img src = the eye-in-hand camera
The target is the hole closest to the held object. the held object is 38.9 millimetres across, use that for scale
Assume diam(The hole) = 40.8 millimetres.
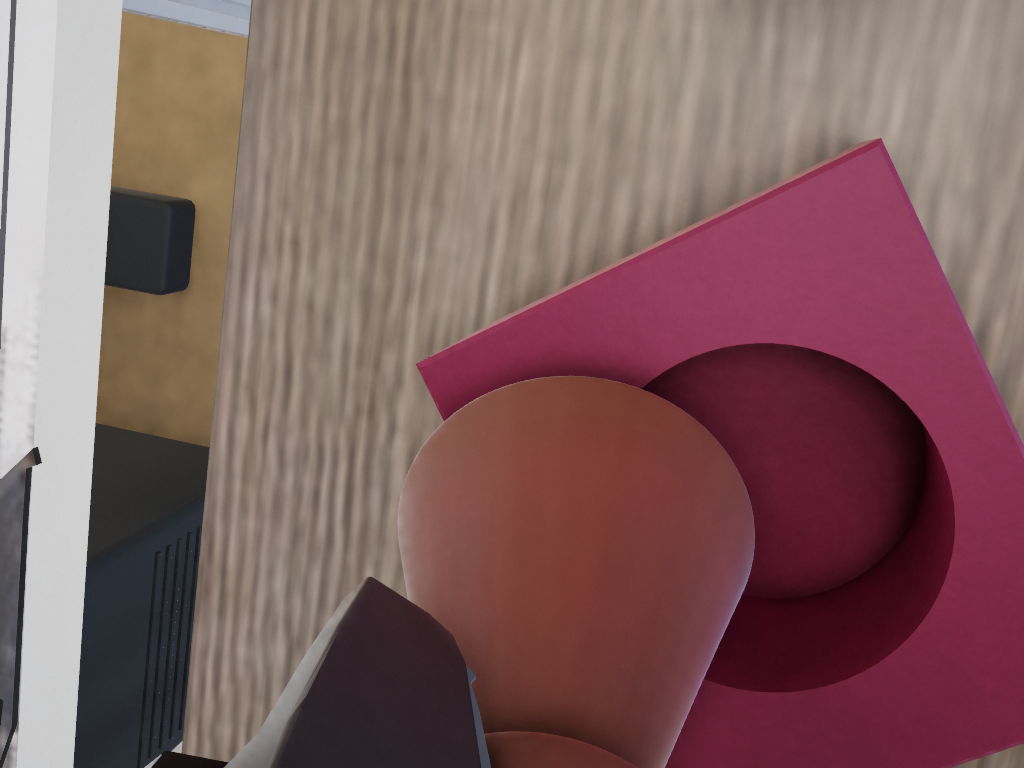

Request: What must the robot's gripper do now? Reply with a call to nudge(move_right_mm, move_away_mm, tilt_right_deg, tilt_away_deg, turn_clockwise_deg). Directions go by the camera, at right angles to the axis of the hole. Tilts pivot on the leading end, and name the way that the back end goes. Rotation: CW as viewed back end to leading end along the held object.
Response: nudge(19.3, -6.2, -11, -12, 0)
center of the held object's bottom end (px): [574, 532]
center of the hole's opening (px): [763, 522]
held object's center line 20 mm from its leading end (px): [561, 644]
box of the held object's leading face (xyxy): [400, 371, 753, 673]
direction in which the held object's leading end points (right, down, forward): [0.11, -0.43, 0.90]
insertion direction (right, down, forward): [0.23, -0.18, 0.96]
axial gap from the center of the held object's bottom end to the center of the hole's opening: 7.8 mm
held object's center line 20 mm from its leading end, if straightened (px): [536, 594]
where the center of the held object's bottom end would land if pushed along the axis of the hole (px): [586, 512]
